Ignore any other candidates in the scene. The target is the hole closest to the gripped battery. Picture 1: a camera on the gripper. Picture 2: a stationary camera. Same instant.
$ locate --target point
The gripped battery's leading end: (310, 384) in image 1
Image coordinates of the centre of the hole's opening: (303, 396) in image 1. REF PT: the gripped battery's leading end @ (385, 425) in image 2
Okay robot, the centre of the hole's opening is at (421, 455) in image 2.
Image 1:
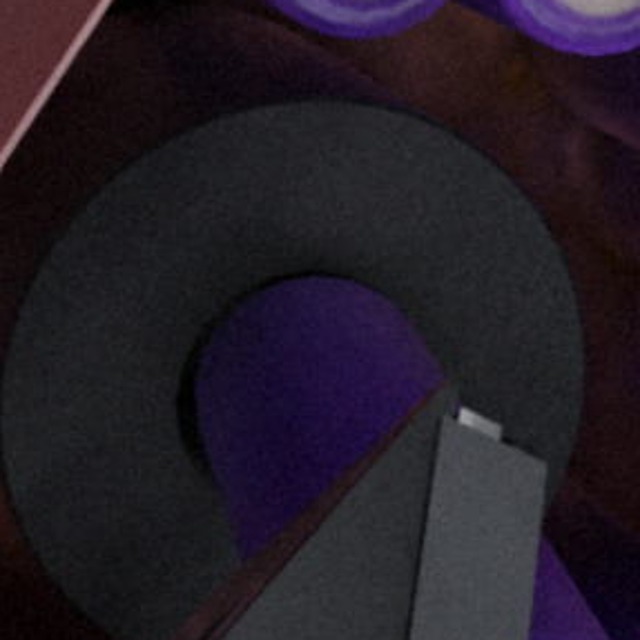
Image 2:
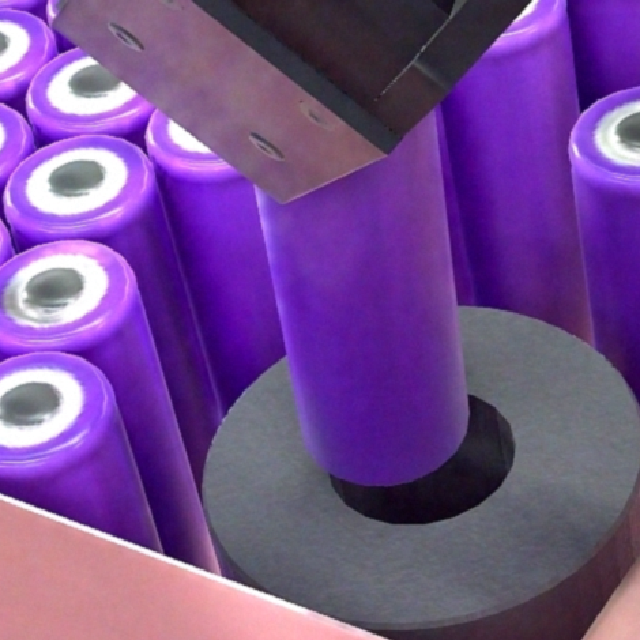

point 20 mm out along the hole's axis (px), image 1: (374, 478)
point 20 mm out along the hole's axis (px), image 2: (394, 320)
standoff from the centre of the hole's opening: 6 mm
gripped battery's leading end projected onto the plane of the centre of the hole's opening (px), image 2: (394, 466)
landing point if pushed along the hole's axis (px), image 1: (289, 361)
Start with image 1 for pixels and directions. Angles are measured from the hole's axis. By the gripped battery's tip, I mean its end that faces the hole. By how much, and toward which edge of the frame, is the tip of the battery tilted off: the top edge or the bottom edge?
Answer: 2° toward the top edge
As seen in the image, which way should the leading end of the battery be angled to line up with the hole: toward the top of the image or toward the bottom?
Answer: bottom
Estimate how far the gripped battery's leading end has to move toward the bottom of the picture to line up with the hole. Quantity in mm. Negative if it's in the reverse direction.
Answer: 3
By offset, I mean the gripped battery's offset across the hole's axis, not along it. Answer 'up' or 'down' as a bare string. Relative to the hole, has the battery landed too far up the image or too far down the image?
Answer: up
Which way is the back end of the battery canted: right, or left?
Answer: It's canted left.
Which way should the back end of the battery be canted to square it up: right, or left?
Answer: It should be canted right.
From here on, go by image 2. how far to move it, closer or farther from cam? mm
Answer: farther, 1 mm
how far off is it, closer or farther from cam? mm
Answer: closer, 1 mm
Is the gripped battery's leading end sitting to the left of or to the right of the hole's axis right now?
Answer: left
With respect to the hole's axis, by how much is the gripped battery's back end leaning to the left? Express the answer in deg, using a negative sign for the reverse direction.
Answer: -2
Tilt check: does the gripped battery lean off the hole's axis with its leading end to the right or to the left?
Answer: left
